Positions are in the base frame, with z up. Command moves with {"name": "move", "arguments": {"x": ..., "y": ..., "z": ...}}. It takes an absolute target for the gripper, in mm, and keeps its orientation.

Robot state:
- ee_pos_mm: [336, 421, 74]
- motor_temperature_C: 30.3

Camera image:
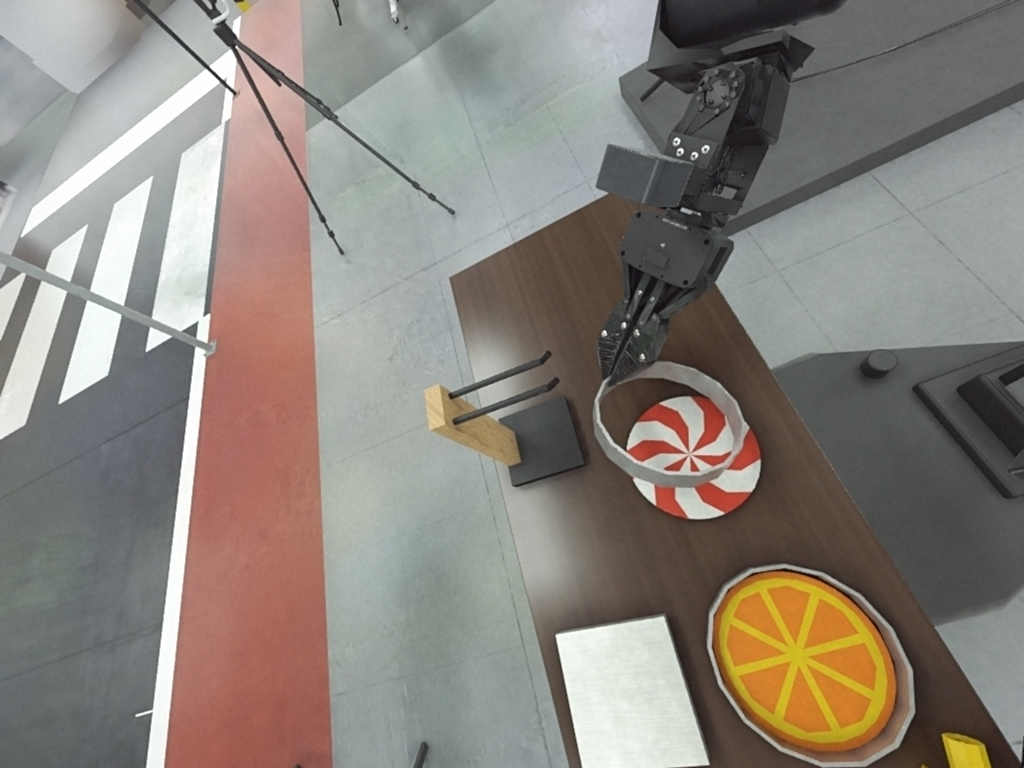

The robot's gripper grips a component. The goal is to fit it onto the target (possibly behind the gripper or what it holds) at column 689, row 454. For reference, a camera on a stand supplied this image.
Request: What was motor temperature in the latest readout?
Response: 30.3 C
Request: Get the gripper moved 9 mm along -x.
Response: {"name": "move", "arguments": {"x": 327, "y": 421, "z": 74}}
